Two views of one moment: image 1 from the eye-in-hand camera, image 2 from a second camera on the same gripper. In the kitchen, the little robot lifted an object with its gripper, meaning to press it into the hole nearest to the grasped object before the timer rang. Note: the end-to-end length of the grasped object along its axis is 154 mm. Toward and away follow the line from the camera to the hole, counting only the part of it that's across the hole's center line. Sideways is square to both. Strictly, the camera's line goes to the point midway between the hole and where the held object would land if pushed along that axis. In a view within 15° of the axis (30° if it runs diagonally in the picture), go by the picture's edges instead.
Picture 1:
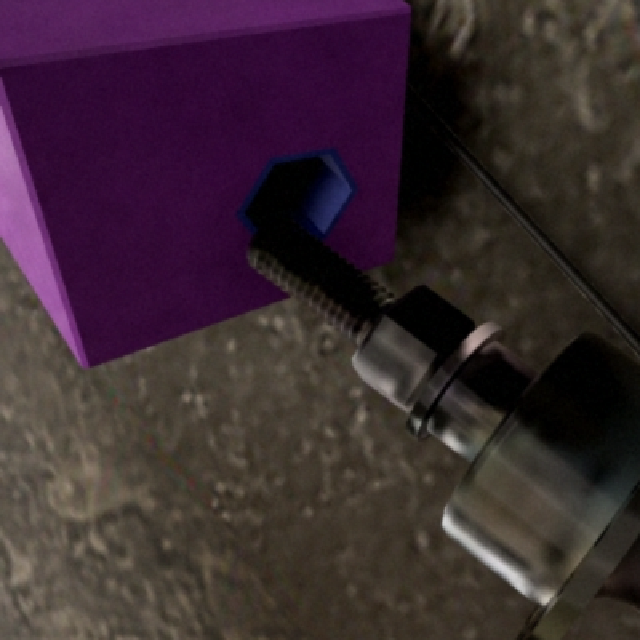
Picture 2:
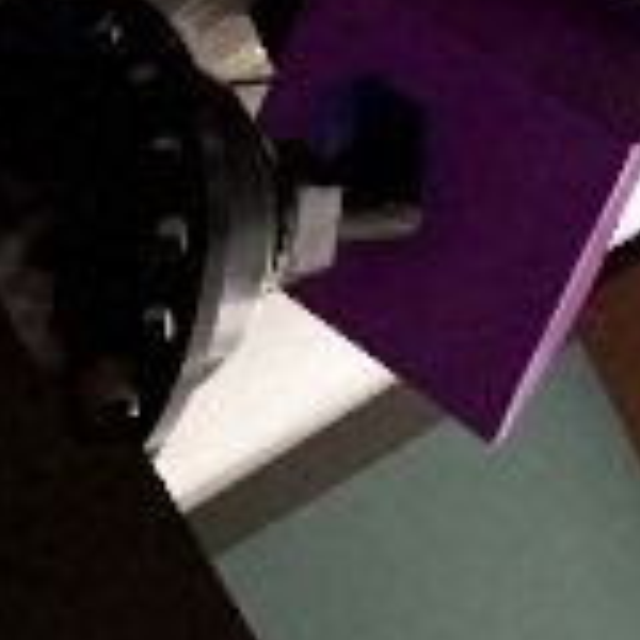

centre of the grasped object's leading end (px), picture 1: [266, 238]
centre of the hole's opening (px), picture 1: [300, 201]
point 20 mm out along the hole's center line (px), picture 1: [384, 292]
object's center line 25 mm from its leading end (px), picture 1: [427, 359]
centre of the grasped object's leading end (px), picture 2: [400, 204]
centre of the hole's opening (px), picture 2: [373, 136]
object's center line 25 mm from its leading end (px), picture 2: [257, 215]
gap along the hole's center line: 6.6 mm
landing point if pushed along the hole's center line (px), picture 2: [422, 183]
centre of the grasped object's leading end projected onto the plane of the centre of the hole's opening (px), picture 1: [240, 208]
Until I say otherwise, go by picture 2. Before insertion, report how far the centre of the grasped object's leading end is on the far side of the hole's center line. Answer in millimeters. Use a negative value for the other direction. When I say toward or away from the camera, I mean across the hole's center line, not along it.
-1.7
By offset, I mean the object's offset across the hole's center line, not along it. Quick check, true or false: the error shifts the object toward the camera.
True
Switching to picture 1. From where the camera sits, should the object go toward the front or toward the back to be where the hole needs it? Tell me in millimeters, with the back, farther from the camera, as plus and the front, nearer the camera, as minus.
+5.1 mm
